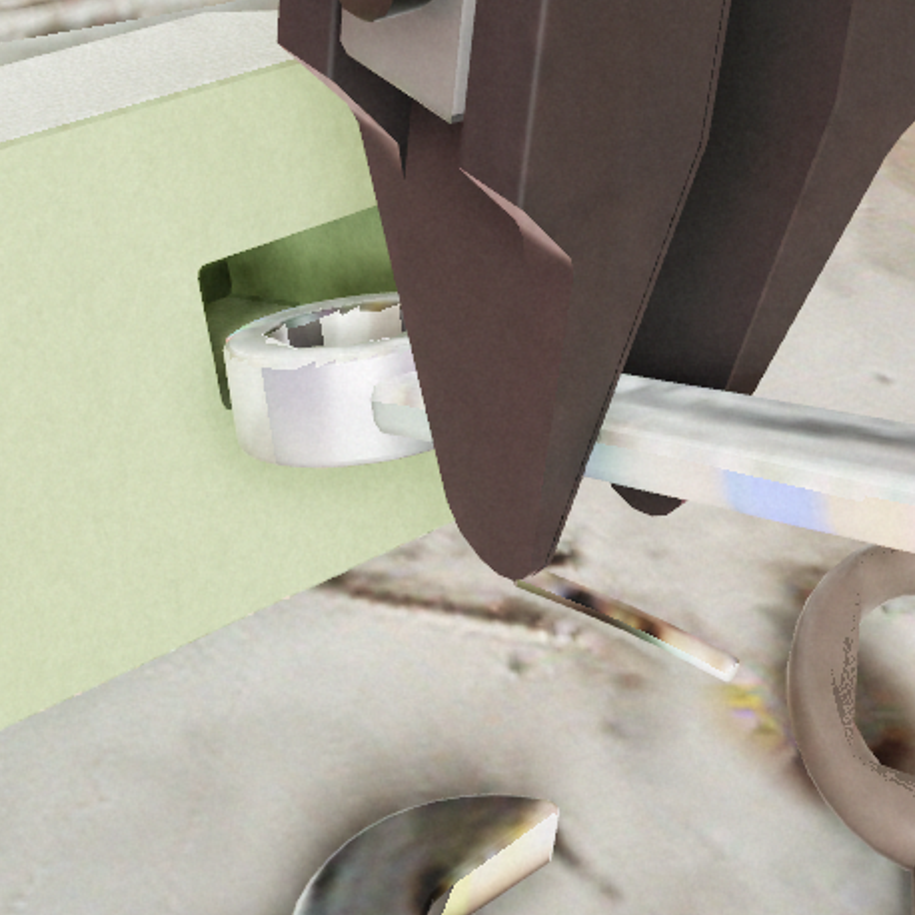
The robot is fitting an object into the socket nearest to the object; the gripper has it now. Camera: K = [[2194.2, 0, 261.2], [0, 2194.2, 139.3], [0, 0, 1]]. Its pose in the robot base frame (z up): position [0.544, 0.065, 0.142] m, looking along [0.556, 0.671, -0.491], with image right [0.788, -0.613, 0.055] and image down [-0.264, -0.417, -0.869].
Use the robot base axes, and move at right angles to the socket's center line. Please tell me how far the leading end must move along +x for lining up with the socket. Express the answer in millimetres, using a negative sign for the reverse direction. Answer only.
7

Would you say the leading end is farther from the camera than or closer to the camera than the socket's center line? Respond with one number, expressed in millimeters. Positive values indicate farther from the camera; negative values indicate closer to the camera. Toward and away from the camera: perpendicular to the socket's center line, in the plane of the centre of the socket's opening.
-5

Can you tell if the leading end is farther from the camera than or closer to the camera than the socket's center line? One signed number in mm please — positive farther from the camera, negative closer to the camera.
-5

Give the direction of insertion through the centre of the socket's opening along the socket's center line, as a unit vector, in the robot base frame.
[0.00, 0.91, -0.41]

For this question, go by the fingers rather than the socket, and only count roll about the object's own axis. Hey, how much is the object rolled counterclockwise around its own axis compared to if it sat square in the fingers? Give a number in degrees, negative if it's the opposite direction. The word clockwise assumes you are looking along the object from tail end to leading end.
-3

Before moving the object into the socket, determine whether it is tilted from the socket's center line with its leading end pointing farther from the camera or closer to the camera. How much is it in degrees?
0°

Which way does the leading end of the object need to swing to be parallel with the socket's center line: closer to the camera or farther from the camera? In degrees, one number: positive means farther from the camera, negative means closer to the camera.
0

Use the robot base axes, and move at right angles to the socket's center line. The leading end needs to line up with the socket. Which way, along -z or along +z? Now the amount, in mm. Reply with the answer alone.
+z, 2 mm

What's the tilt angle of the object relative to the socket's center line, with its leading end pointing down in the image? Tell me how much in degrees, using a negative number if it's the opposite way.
0

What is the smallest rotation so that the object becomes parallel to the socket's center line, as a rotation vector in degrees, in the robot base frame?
[0, 0, 0]

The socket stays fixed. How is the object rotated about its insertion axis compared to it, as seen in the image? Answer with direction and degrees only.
clockwise 3 degrees

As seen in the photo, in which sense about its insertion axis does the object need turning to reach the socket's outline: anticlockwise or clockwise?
anticlockwise

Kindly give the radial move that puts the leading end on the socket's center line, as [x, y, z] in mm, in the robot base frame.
[6.9, 0.9, 2.1]
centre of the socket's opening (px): (325, 298)
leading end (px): (282, 361)
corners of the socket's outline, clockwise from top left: (195, 267), (421, 189), (445, 326), (223, 413)
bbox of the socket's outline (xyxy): [195, 189, 445, 413]
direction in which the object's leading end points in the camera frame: [-0.58, -0.03, 0.81]
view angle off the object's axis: 37°
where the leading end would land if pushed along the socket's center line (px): (259, 356)
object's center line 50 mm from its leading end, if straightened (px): (832, 464)
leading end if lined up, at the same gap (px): (349, 301)
